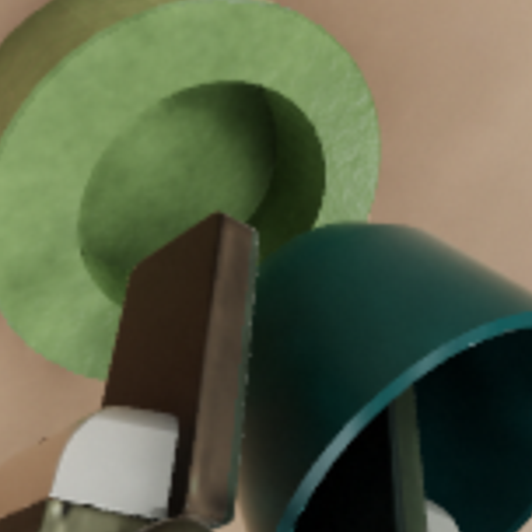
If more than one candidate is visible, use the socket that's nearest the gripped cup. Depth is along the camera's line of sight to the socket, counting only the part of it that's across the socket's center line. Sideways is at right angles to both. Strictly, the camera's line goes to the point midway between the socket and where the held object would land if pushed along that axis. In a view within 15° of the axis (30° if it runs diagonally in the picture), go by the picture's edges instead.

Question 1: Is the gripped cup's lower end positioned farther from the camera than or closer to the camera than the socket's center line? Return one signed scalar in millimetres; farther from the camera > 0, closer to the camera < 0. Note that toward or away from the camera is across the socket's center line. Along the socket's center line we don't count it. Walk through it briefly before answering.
Leading end at (320, 314), socket at (215, 207)
Gap along the axis ≈ 34.1 mm
Pushed straight in, it lands at (244, 237)
Its miss has a component of 42.2 px farther from the camera
Scale that way ≈ 3.33 px/mm
Offset = 42.2 / 3.33 = 12.7 mm
Answer: 12.7

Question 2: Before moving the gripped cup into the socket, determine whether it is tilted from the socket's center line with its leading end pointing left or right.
Right
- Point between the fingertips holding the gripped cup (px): (277, 290)
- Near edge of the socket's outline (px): (129, 121)
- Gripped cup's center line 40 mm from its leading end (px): (438, 463)
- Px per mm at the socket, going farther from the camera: 3.5
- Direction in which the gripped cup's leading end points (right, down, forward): [-0.52, -0.43, 0.74]
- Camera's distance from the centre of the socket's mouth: 15.8 cm
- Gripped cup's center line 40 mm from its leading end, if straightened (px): (453, 448)
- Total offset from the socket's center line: 12.7 mm
